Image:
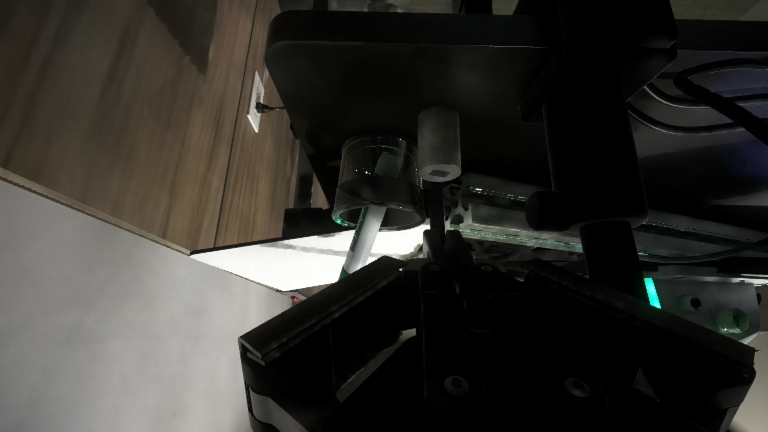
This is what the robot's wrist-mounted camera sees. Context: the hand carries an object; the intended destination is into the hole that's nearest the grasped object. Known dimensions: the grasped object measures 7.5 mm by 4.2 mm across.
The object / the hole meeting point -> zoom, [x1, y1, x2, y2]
[380, 150, 480, 250]
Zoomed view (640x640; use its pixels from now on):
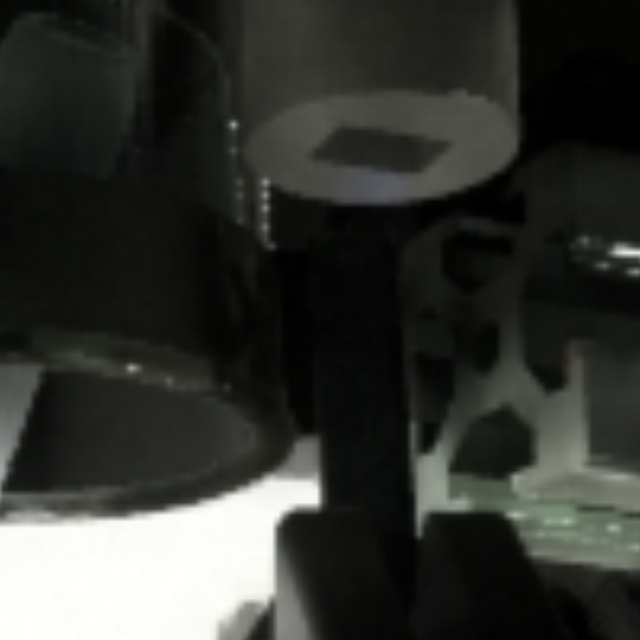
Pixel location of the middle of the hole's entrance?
(379, 150)
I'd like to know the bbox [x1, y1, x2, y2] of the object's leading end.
[307, 225, 395, 252]
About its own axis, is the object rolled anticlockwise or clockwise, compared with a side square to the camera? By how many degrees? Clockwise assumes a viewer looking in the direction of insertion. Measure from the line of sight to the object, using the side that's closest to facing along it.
Hard to tell from this view: somewhere between 37° clockwise and 2° clockwise. A closer look or another angle would help.
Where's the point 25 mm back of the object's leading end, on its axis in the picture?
(366, 485)
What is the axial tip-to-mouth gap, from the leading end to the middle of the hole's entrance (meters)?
0.0083 m
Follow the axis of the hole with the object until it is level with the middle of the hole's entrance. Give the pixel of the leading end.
(349, 153)
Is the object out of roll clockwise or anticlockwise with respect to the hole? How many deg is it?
Hard to tell from this view: probably between 2° anticlockwise and 37° anticlockwise. I'd look again from closer, or from another side.
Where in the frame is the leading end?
(351, 239)
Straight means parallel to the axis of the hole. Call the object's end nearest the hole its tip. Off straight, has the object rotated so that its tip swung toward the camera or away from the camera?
Away from the camera
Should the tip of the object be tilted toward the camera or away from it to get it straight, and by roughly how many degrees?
Toward the camera, 13°
